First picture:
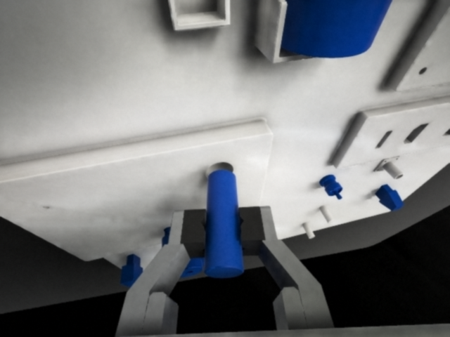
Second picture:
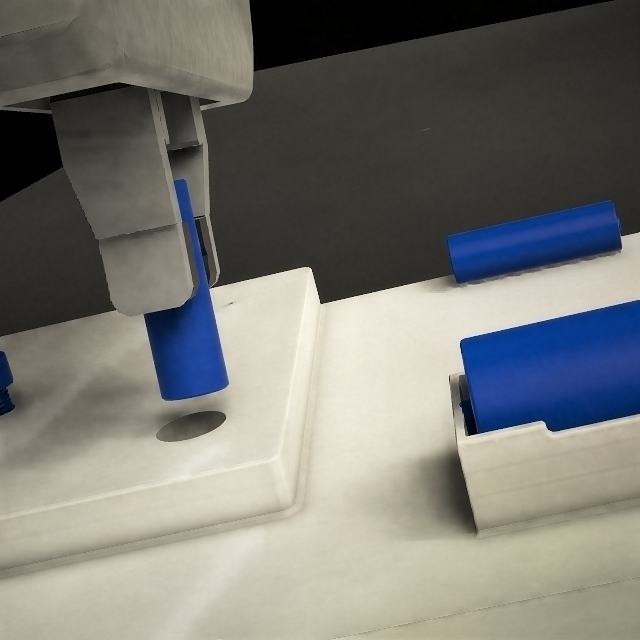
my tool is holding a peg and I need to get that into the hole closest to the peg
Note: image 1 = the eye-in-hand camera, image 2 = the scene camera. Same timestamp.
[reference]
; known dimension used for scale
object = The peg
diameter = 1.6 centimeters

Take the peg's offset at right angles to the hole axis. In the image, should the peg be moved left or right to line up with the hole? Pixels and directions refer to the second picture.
Left
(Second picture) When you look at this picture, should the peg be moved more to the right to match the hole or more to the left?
left
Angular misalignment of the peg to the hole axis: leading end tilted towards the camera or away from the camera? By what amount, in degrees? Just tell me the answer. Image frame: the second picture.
towards, 11 deg
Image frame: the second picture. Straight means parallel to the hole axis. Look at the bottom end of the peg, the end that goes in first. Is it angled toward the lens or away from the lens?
toward
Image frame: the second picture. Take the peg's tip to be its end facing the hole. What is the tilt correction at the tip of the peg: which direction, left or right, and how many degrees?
Right, 4°
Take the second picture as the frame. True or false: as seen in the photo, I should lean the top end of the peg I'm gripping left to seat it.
True
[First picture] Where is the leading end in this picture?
(221, 178)
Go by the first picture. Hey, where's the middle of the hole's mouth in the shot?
(219, 172)
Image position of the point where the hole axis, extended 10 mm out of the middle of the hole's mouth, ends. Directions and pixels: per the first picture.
(223, 185)
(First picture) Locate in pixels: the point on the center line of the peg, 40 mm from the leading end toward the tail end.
(223, 250)
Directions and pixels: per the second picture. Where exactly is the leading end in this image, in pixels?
(196, 392)
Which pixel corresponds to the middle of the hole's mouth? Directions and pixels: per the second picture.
(190, 425)
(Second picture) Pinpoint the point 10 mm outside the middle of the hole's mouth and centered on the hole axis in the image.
(179, 386)
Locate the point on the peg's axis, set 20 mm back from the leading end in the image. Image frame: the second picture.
(177, 308)
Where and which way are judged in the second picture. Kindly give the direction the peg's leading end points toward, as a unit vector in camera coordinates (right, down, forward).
[0.20, 0.98, 0.09]
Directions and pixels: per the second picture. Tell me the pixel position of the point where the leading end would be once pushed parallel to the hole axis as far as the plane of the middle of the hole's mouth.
(204, 422)
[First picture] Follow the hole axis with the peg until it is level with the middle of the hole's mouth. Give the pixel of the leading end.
(219, 168)
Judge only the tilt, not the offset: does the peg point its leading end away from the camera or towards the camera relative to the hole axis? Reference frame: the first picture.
away
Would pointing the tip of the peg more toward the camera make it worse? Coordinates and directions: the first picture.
No
